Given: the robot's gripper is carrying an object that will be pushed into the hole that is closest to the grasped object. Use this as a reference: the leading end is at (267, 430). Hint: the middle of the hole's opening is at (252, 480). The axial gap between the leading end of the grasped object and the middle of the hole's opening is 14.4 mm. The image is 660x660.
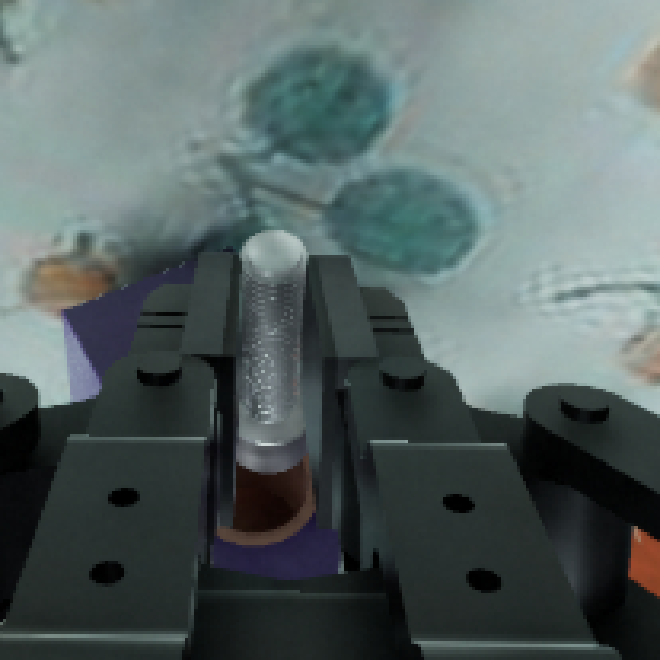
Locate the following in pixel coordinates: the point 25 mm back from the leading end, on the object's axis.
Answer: (270, 350)
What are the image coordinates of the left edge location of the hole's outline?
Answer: (197, 476)
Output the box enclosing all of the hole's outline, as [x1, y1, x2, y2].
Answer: [197, 432, 308, 533]
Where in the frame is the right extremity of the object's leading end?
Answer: (314, 433)
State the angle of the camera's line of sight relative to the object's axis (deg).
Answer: 29
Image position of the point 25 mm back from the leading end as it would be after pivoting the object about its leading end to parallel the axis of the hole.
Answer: (273, 336)
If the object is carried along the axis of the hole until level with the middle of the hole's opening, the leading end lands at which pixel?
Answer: (265, 479)
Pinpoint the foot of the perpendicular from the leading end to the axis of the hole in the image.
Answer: (255, 432)
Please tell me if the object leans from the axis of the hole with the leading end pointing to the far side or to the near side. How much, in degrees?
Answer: 7° to the far side
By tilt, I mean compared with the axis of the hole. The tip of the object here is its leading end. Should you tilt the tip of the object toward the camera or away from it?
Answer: toward
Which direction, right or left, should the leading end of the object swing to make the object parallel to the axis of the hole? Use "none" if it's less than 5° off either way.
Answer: none
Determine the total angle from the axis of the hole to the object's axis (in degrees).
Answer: 7
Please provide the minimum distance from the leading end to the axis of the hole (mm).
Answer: 2.3
